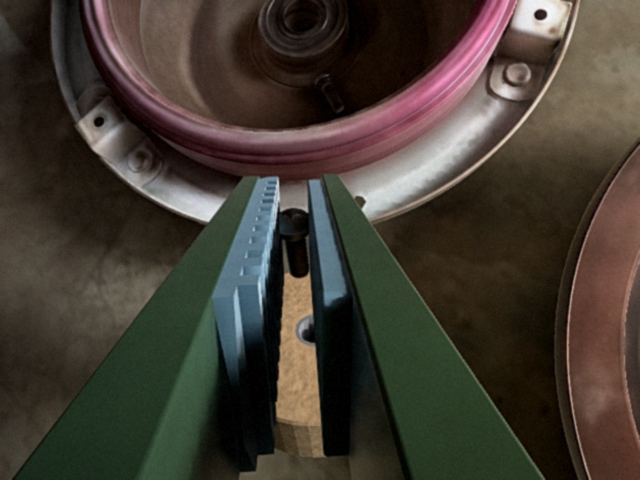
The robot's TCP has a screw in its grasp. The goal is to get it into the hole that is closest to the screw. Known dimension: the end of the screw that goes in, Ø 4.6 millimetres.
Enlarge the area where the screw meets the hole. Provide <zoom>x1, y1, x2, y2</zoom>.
<zoom>190, 150, 420, 380</zoom>
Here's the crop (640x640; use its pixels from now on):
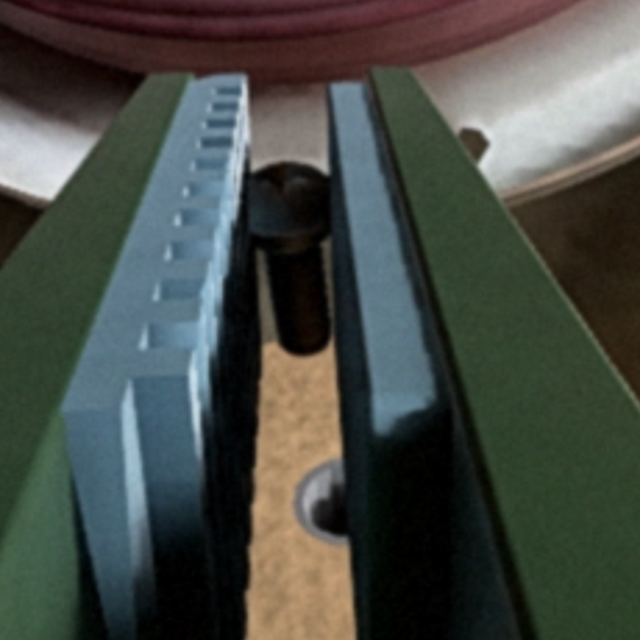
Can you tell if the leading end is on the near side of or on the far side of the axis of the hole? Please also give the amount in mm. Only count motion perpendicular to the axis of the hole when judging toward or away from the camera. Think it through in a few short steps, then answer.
Leading end at (305, 340), hole at (349, 498)
Gap along the axis ≈ 11.0 mm
Pushed straight in, it lands at (317, 432)
Its miss has a component of 70.2 px to the far side
Scale that way ≈ 8.82 px/mm
Offset = 70.2 / 8.82 = 8.0 mm
So: far side, 8.0 mm
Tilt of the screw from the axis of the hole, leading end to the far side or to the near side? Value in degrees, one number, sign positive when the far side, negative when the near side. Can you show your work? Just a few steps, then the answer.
If it were straight, the screw would be seen about 49° from end-on
It's seen about 48° from end-on
Its rear end leans 49 - 48 = 1° to the near side, so its leading end points to the far side
So: 1
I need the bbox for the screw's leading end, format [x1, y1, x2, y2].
[278, 321, 333, 359]
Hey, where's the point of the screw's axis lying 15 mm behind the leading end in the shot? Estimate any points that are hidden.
(283, 190)
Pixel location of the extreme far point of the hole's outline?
(344, 463)
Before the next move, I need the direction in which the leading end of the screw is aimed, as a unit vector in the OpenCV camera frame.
[0.08, 0.80, 0.60]
